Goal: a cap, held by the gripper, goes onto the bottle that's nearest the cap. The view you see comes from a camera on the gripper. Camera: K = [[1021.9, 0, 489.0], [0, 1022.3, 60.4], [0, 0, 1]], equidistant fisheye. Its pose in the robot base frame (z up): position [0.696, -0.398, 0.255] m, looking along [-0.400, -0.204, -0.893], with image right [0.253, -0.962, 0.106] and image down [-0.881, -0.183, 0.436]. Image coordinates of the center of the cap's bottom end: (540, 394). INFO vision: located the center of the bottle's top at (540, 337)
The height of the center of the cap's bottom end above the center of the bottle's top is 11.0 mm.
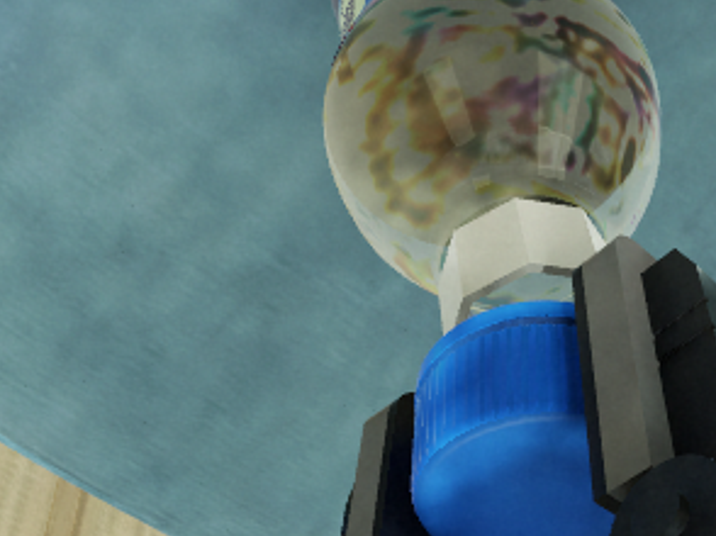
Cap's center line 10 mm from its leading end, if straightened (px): (553, 453)
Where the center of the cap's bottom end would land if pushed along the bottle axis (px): (528, 336)
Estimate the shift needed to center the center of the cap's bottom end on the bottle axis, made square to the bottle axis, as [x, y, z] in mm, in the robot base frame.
[0.1, -1.6, 0.0]
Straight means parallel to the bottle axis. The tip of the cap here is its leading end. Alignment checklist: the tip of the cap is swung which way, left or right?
right
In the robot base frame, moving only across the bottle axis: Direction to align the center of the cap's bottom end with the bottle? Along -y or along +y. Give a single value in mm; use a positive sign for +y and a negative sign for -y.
-1.6
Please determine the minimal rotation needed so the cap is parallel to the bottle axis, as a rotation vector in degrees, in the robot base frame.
[6, 1, 0]
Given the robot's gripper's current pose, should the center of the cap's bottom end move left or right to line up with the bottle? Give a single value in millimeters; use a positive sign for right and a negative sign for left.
+1.5
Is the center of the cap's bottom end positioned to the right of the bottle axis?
No
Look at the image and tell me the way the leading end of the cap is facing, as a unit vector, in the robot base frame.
[0.02, -0.11, -0.99]
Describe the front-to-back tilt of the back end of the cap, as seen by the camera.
Leaning toward the camera
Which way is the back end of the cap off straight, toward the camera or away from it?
Toward the camera, by 2°.
